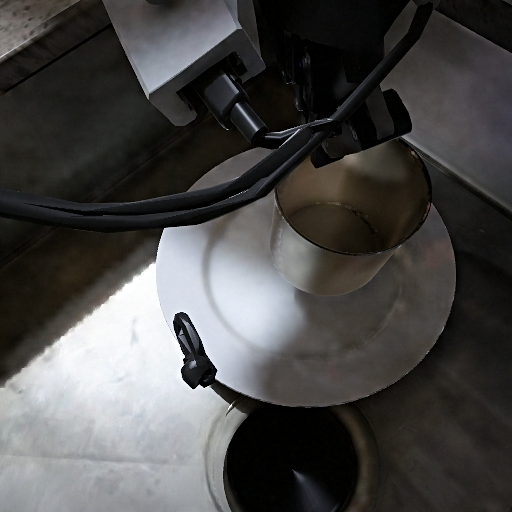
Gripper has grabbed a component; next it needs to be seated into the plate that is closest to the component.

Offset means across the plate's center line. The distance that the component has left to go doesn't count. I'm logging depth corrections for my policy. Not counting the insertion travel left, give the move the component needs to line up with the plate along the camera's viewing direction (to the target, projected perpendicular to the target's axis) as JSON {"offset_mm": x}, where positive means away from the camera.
{"offset_mm": -2.6}
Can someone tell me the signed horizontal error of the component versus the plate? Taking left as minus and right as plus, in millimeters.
+13.2 mm
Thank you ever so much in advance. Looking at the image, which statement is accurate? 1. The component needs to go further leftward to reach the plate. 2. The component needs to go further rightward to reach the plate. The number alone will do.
1
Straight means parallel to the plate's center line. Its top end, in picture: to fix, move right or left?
left
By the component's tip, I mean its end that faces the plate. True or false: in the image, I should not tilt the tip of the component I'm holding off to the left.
True
